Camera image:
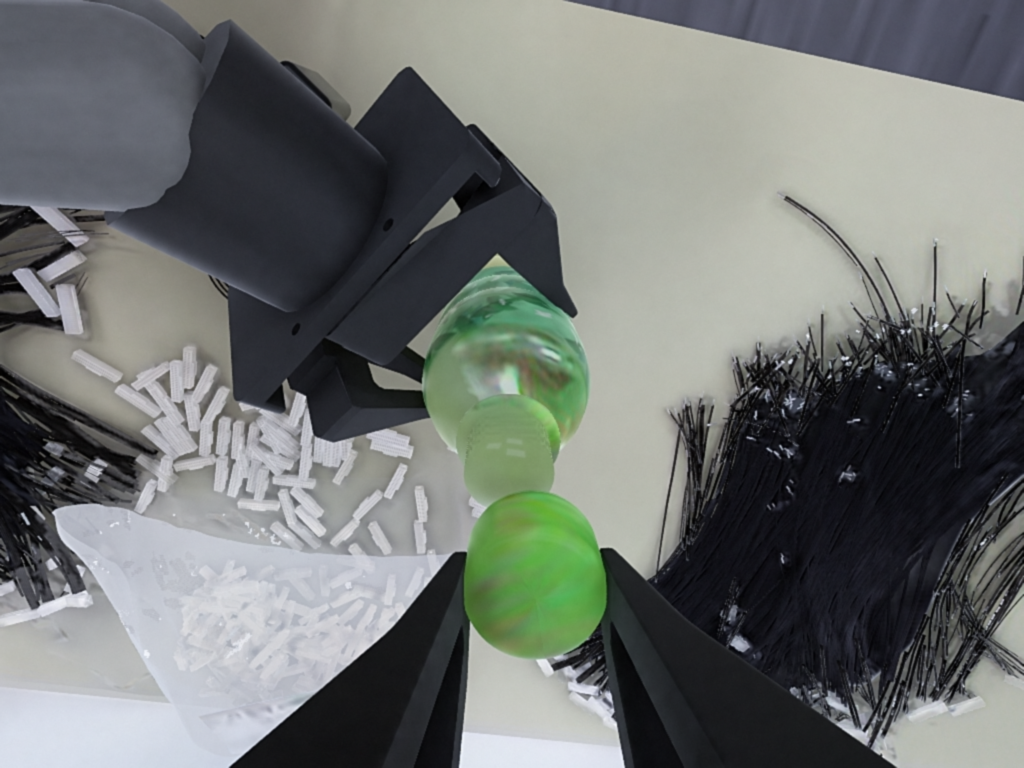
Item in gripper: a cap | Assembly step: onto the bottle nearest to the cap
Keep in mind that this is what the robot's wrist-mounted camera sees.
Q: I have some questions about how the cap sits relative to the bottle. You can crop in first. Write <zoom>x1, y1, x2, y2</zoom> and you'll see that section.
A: <zoom>360, 390, 630, 660</zoom>
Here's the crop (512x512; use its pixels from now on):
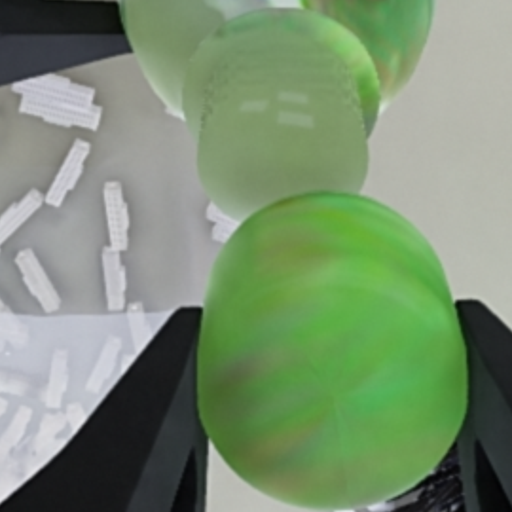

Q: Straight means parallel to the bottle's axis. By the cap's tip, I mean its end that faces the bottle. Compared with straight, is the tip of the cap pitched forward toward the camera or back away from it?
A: The tip is pitched back away from the camera.

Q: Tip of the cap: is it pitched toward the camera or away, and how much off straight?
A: Away, 13.3°

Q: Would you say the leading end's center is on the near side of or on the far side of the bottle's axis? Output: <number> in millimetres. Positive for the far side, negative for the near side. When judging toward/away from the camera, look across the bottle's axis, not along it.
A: 7.3

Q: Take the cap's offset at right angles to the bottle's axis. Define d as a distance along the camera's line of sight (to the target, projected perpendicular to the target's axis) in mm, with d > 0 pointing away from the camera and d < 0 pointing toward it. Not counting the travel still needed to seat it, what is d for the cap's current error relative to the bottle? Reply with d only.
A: 7.3

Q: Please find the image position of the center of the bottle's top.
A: (283, 162)

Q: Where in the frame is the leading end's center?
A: (326, 301)

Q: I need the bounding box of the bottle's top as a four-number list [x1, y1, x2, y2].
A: [196, 87, 368, 233]

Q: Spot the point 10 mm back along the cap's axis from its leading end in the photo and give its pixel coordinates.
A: (329, 345)

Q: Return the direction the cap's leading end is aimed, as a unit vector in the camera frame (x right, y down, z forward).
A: [0.01, -0.18, 0.98]

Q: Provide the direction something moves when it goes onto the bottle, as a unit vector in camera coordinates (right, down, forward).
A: [-0.01, -0.40, 0.92]

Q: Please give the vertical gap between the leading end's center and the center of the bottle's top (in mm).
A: 20.0

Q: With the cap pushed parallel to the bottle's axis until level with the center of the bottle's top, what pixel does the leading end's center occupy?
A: (319, 204)

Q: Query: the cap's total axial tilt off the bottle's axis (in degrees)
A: 13.3
